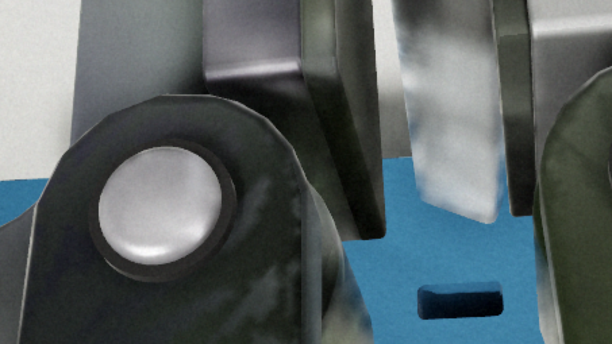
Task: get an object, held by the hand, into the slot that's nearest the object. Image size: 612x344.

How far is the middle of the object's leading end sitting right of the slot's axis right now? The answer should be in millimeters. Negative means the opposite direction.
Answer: 2
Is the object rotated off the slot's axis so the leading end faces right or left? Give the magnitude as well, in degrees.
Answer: 1° left
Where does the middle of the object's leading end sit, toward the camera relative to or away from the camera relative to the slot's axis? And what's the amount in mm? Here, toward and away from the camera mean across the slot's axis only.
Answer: 3 mm away
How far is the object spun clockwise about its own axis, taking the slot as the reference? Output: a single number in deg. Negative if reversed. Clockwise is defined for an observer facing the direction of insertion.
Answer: 24
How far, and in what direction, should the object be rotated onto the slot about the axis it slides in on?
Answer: 24 degrees counterclockwise
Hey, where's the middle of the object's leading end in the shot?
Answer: [460, 200]
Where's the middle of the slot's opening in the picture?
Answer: [460, 300]
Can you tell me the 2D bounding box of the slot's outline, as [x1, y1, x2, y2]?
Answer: [416, 280, 504, 320]
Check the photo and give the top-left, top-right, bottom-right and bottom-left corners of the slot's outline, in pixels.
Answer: [416, 285], [502, 280], [504, 315], [417, 320]
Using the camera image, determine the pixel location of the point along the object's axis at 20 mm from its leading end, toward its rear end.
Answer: [452, 125]
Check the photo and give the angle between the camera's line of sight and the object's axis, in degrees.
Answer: 24
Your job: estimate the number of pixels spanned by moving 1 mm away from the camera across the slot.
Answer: 7.1
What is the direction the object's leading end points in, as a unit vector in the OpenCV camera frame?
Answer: [0.07, 0.54, 0.84]
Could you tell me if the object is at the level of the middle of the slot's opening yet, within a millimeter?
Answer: No
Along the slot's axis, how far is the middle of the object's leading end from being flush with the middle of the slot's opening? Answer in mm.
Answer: 28 mm
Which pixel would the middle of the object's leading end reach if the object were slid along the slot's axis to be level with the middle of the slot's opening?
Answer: [471, 279]
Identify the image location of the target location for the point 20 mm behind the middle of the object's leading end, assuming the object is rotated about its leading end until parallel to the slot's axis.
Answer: [450, 128]
